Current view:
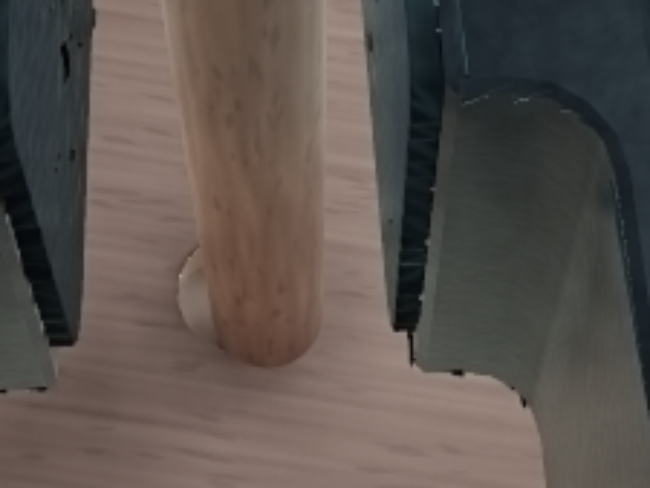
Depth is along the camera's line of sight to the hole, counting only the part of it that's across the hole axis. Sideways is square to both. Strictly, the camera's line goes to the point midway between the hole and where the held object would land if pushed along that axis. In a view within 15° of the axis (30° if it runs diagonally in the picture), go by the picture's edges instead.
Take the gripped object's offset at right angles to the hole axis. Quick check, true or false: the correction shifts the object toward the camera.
False

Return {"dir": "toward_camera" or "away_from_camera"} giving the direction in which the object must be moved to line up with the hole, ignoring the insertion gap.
{"dir": "away_from_camera"}

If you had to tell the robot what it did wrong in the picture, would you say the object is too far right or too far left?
I'd say it's too far right.

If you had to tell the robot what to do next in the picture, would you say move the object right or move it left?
I'd say move it left.

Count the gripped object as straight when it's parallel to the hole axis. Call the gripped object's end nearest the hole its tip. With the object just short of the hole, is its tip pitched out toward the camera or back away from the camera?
Back away from the camera

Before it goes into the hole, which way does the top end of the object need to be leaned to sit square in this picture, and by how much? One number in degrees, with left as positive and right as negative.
-8°
